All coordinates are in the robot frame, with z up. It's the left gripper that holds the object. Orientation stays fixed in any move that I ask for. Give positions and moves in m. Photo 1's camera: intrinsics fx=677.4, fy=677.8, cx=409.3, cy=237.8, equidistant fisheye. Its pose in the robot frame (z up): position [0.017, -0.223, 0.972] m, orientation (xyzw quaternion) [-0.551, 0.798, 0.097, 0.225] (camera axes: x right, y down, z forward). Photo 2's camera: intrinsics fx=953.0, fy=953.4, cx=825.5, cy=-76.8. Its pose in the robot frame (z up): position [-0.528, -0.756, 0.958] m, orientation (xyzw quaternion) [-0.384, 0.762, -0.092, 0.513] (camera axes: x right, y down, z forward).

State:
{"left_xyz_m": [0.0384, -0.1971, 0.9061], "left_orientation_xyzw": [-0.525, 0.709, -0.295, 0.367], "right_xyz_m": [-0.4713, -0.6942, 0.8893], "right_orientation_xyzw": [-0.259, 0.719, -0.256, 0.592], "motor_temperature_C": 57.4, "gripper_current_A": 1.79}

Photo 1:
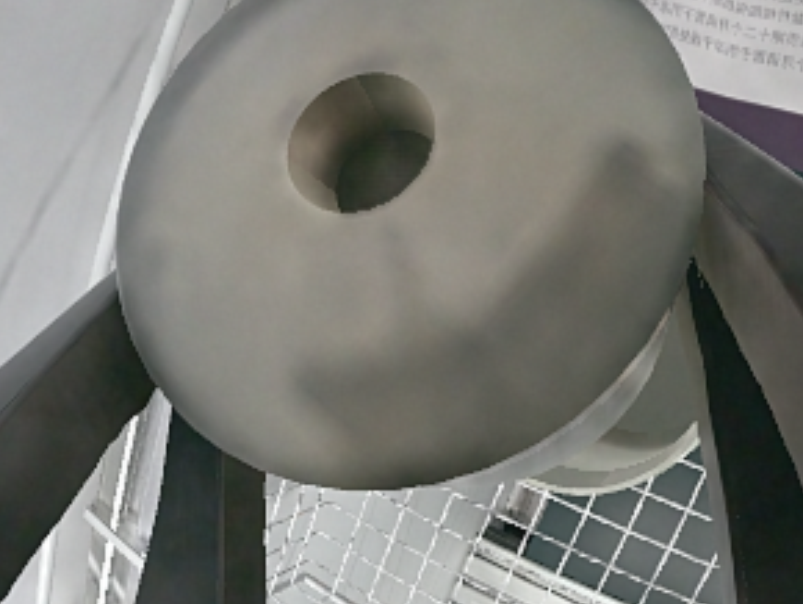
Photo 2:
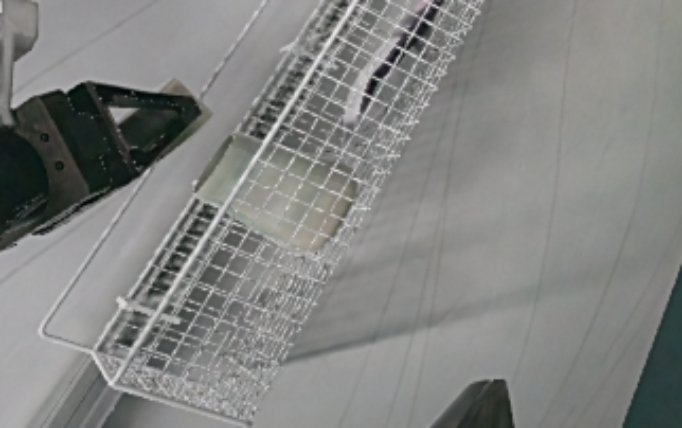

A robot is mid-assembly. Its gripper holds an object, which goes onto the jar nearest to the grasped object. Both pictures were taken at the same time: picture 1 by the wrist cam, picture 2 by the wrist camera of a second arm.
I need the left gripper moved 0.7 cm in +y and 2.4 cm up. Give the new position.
[0.0384, -0.1901, 0.9301]
